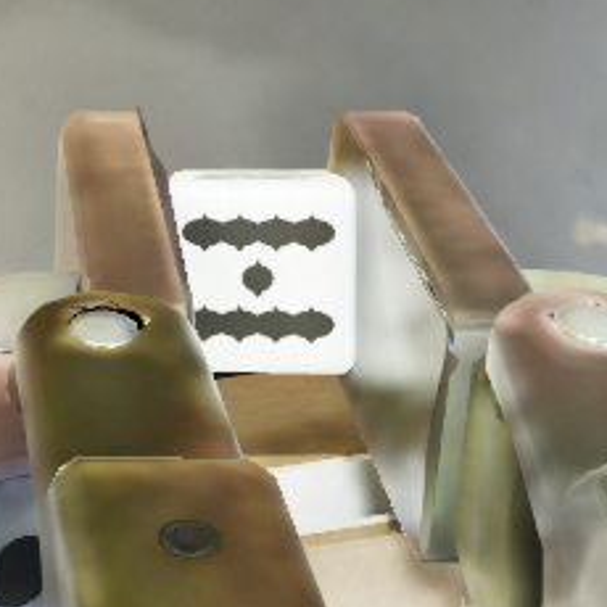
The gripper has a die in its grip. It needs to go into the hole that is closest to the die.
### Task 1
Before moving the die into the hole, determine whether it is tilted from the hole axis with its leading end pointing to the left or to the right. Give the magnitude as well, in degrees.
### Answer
8.4° left
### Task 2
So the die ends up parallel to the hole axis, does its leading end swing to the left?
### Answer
No
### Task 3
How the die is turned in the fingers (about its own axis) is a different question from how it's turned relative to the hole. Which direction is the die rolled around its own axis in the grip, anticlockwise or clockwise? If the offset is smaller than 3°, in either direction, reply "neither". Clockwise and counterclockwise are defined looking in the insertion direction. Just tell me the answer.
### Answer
Clockwise
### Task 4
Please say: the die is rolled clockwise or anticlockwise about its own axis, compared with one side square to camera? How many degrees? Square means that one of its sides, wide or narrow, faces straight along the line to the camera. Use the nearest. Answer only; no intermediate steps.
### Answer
0.3° anticlockwise
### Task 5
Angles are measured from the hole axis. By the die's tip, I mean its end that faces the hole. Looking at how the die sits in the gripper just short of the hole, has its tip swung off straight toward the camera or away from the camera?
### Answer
Its tip has swung 1.9° toward the camera.
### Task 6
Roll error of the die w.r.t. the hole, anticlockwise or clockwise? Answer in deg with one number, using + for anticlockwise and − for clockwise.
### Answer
-8.6
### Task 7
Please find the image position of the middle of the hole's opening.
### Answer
x=327, y=492
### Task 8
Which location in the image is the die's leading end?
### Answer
x=257, y=359
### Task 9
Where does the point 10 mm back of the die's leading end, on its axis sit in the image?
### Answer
x=256, y=242
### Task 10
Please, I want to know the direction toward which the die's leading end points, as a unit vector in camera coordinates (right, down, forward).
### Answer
[0.01, 1.00, 0.02]
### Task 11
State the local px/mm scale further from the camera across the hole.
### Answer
3.1
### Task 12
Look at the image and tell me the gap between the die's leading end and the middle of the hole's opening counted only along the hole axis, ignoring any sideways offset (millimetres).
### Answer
12.3
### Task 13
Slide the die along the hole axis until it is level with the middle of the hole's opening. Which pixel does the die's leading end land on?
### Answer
x=279, y=499
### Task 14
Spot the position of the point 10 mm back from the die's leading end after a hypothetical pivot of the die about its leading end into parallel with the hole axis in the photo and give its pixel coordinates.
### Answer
x=239, y=244
